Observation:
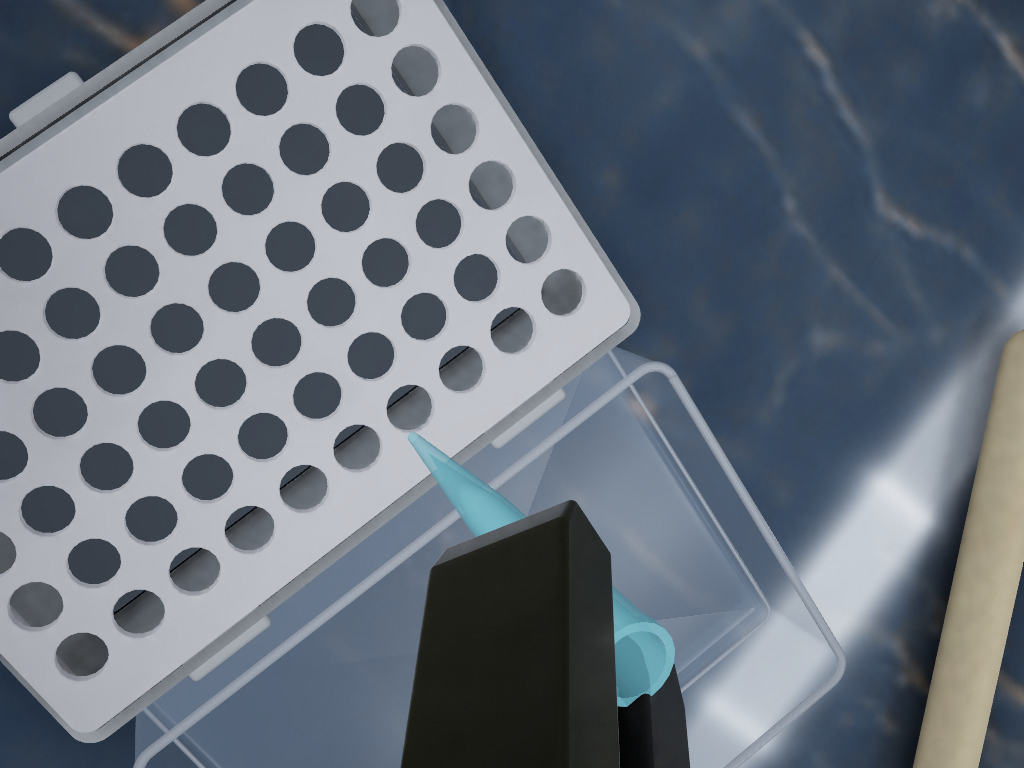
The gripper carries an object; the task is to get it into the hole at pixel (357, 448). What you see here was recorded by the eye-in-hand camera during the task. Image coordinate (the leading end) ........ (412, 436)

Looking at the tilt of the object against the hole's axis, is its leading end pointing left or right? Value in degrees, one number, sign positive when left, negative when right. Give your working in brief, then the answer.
Leading end at (412, 436)
50 mm back along its center line: (553, 579)
If it were straight, that would be at (502, 527)
The difference has a component of 53.8 px right
At about 8.55 px/mm, that's 53.8 / 8.55 = 6.3 mm
Its rear end leans asin(6.3 / 50) = 7° that way, so its leading end points left
Final answer: 7
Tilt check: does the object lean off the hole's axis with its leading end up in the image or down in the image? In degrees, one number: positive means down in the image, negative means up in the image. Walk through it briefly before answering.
Leading end at (412, 436)
50 mm back along its center line: (553, 579)
If it were straight, that would be at (502, 527)
The difference has a component of 58.9 px down in the image
At about 8.57 px/mm, that's 58.9 / 8.57 = 6.9 mm
Its rear end leans asin(6.9 / 50) = 8° that way, so its leading end points up in the image
Final answer: -8
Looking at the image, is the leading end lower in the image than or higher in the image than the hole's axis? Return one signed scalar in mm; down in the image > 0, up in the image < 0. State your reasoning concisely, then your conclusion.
Leading end at (412, 436), hole at (357, 448)
Gap along the axis ≈ 10.6 mm
Pushed straight in, it lands at (399, 423)
Its miss has a component of 22.6 px up in the image
Scale that way ≈ 6.12 px/mm
Offset = 22.6 / 6.12 = 3.7 mm
Final answer: -3.7
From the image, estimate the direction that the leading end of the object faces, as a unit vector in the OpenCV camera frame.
[-0.40, -0.28, 0.87]
